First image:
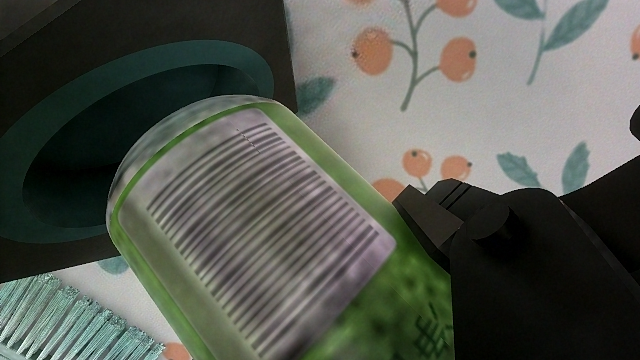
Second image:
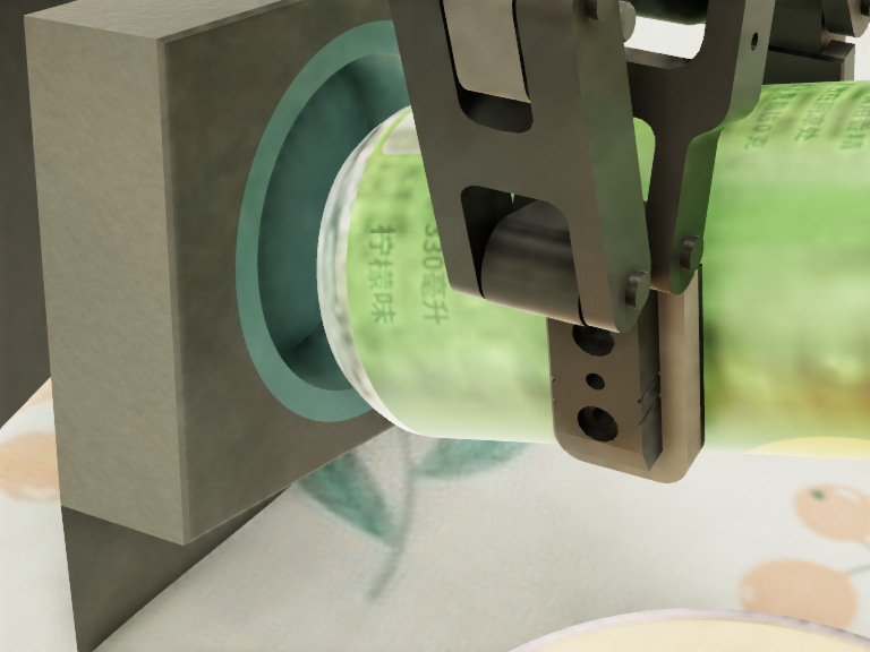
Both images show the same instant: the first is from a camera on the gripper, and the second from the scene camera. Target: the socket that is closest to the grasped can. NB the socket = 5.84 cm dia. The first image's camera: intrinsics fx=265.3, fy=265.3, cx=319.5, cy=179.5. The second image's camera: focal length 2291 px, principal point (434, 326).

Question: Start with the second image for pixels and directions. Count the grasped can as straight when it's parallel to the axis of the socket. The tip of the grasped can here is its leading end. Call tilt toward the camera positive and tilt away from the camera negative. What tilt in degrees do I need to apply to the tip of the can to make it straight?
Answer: +2°

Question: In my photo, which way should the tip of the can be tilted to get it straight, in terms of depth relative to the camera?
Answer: Toward the camera

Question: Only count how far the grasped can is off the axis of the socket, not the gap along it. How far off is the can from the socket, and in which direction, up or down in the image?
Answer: 6.3 mm down

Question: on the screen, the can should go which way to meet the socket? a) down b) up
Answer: b

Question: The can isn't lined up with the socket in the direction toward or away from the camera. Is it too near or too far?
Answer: Too far

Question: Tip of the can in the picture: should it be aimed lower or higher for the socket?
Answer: higher

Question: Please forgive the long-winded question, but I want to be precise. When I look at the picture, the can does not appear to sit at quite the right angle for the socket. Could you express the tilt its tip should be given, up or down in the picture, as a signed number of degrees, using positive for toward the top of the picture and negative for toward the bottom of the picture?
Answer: +11°
